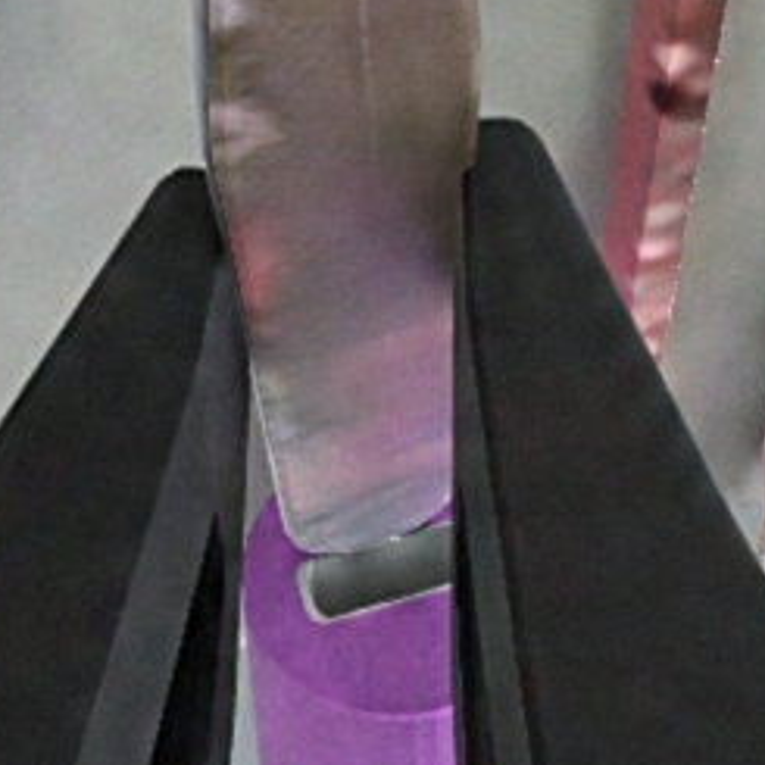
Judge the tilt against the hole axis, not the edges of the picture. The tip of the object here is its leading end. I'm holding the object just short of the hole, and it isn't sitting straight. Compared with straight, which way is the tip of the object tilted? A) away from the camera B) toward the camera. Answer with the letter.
A
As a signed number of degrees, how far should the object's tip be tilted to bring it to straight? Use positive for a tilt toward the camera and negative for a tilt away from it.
+18°
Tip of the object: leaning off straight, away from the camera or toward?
Away
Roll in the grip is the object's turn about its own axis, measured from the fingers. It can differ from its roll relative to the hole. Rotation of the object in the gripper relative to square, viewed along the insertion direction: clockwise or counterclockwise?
Counterclockwise
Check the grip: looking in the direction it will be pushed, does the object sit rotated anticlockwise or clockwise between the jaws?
It sits rotated anticlockwise between the jaws.
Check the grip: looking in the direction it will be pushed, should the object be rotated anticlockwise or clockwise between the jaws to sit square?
It should be rotated clockwise between the jaws.
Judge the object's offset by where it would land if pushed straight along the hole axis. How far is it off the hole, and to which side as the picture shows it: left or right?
2.1 mm to the left
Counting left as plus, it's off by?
2.1 mm
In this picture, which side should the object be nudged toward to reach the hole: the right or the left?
It should be nudged toward the right.
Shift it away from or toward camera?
Away
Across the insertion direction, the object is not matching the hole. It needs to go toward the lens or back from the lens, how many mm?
Back from the lens, 4.1 mm.
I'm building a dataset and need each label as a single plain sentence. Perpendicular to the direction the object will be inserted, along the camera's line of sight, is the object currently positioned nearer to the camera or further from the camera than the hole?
It is positioned nearer to the camera.
